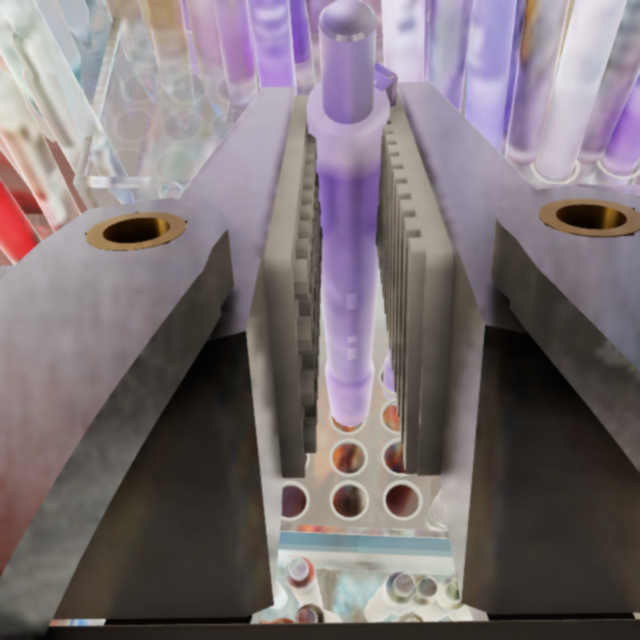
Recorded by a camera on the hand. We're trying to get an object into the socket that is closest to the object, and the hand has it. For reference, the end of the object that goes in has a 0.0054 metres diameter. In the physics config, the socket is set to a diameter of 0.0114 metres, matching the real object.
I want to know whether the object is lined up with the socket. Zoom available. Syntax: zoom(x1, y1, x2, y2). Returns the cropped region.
zoom(270, 350, 410, 490)
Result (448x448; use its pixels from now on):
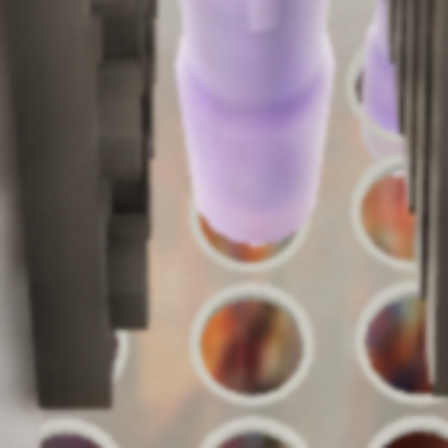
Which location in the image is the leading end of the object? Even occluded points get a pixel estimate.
(256, 239)
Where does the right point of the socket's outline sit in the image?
(304, 342)
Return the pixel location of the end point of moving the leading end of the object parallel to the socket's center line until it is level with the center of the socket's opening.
(256, 379)
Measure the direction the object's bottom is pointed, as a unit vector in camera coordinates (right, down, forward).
[0.04, 0.42, 0.91]
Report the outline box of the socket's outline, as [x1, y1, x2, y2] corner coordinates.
[199, 292, 303, 395]
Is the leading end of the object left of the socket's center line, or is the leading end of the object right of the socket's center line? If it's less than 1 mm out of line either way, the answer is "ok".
ok
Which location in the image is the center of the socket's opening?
(251, 343)
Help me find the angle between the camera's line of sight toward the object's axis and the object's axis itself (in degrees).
16.4
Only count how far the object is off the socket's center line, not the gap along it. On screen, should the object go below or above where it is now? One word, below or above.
above
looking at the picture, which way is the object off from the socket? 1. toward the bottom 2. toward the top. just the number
1
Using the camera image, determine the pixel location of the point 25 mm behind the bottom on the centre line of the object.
(255, 149)
